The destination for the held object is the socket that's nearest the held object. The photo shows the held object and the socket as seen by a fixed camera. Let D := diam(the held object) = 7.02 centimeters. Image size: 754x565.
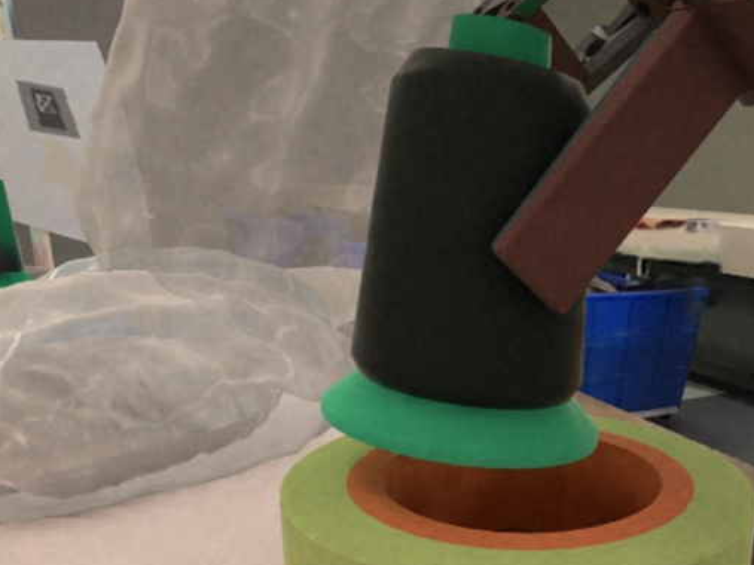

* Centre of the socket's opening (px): [523, 473]
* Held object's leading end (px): [463, 420]
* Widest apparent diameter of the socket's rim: 281 px
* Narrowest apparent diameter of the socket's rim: 102 px
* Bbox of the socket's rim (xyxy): [380, 430, 661, 532]
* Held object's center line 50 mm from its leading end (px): [490, 220]
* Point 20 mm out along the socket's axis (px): [525, 396]
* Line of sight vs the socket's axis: 69°
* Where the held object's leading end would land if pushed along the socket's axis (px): [462, 463]
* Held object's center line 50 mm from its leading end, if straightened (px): [464, 218]

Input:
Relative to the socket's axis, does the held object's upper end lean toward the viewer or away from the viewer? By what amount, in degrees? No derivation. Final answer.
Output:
Away, 1°

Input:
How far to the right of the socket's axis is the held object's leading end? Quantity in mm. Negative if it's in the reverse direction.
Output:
-15.3

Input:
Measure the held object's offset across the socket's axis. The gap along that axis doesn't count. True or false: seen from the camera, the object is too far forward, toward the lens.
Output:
False
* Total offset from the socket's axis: 16.8 mm
